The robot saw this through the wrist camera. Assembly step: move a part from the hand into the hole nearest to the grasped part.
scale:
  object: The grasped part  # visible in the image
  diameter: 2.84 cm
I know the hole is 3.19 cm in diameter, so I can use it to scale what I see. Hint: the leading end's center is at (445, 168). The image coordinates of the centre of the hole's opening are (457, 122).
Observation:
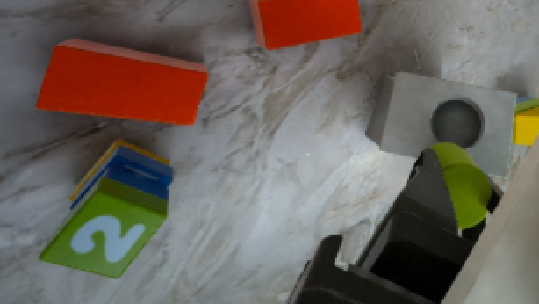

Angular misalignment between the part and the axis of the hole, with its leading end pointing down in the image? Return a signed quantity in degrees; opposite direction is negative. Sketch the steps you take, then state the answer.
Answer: Leading end at (445, 168)
30 mm back along its center line: (457, 190)
If it were straight, that would be at (448, 171)
The difference has a component of 19.4 px down in the image
At about 2.36 px/mm, that's 19.4 / 2.36 = 8.2 mm
Its tail end leans asin(8.2 / 30) = 16° that way, so its leading end points up in the image
Final answer: -16

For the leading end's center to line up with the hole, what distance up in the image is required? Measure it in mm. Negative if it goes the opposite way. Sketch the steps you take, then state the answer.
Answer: Leading end at (445, 168), hole at (457, 122)
Gap along the axis ≈ 12.3 mm
Pushed straight in, it lands at (444, 167)
Its miss has a component of 45.3 px down in the image
Scale that way ≈ 1.78 px/mm
Offset = 45.3 / 1.78 = 25.4 mm
Final answer: +25.4

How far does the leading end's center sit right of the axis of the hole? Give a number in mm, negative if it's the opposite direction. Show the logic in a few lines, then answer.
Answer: Leading end at (445, 168), hole at (457, 122)
Gap along the axis ≈ 12.3 mm
Pushed straight in, it lands at (444, 167)
Its miss has a component of 15.0 px left
Scale that way ≈ 1.73 px/mm
Offset = 15.0 / 1.73 = 8.7 mm
Final answer: -8.7
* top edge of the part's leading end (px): (445, 141)
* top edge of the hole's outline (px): (456, 95)
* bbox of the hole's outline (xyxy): [430, 95, 484, 150]
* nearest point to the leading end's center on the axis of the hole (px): (459, 120)
